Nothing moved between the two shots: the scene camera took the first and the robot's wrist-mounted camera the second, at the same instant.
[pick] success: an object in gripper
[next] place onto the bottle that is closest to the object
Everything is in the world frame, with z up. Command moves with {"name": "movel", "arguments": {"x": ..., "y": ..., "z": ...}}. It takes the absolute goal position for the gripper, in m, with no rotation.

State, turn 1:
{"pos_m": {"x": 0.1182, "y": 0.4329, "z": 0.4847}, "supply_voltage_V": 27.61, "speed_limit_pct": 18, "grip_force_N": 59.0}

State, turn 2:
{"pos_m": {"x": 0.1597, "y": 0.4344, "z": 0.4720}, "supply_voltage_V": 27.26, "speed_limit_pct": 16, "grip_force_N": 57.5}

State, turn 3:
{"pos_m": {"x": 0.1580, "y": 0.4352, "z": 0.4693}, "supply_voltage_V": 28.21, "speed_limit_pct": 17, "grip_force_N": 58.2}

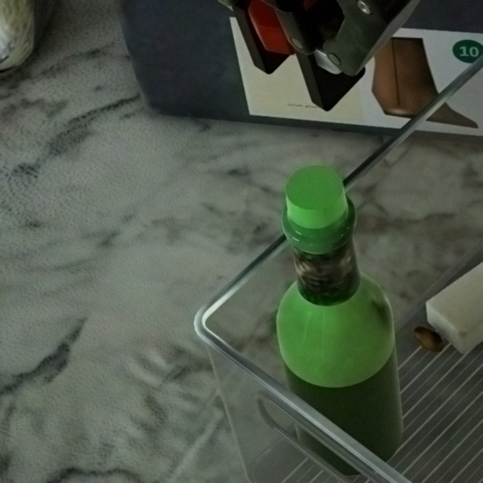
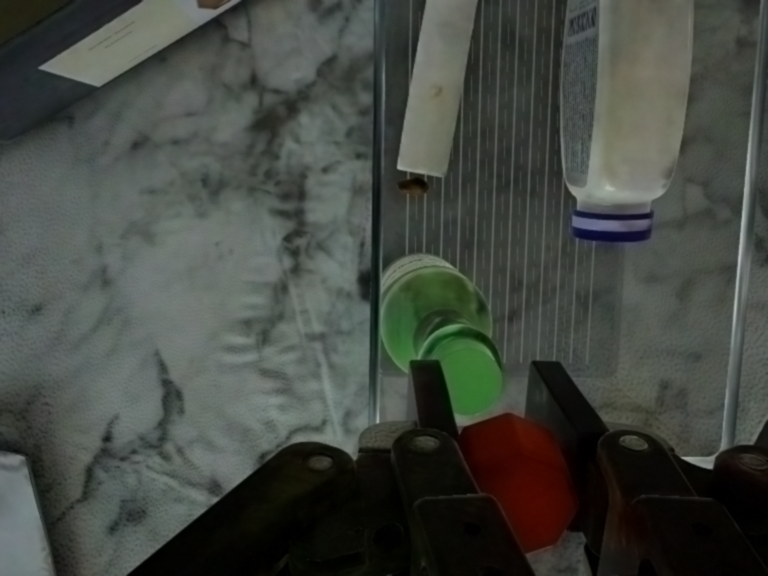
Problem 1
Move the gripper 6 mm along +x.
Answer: {"name": "movel", "arguments": {"x": 0.1640, "y": 0.4352, "z": 0.4693}}
